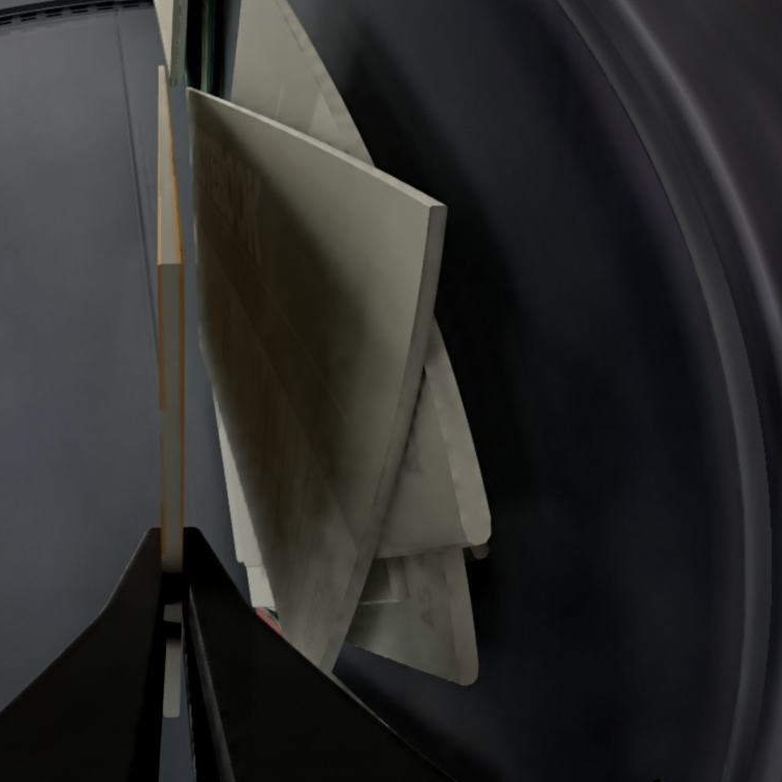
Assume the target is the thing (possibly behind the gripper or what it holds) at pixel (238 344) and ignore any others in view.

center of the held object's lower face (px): (172, 321)
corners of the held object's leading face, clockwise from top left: (164, 65), (184, 263), (179, 717), (170, 331)
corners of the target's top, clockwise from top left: (185, 118), (408, 321), (301, 711), (199, 349)
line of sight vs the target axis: 80°
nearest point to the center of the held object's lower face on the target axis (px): (174, 351)
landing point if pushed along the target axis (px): (238, 313)

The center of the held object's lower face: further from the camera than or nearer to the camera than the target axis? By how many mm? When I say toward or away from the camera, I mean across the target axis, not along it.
6.3 mm nearer

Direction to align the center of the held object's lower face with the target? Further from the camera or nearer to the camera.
further

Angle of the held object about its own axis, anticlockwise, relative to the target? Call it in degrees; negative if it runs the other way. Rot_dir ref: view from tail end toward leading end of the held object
-4

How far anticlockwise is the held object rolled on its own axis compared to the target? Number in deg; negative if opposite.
-4

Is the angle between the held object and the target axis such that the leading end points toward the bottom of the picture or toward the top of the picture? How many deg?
5° down

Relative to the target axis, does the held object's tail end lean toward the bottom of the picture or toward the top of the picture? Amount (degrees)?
5° up

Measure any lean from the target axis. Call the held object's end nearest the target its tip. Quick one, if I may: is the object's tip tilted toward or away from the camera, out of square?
Toward

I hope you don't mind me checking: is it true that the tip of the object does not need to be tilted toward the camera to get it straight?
Yes

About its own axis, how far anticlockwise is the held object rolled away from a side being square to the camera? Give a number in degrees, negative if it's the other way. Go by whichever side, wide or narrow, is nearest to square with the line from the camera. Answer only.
-32
